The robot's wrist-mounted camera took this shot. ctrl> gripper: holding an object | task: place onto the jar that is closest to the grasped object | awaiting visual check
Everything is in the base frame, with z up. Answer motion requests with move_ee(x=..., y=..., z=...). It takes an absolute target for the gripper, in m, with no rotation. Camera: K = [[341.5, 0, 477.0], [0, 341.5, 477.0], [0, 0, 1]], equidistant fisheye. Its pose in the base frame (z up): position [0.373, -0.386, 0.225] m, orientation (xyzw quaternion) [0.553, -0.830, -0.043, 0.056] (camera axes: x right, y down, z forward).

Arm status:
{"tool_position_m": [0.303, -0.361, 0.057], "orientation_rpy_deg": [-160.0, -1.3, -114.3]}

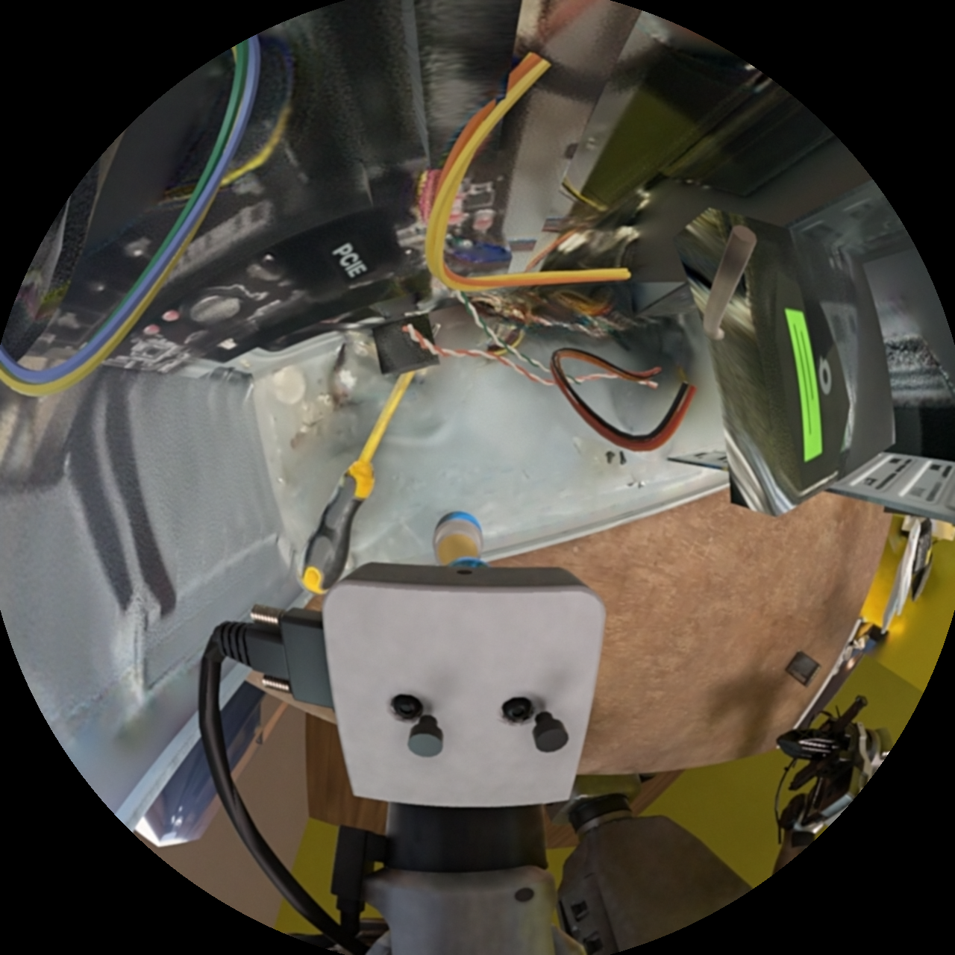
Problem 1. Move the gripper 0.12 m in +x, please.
move_ee(x=0.423, y=-0.361, z=0.057)
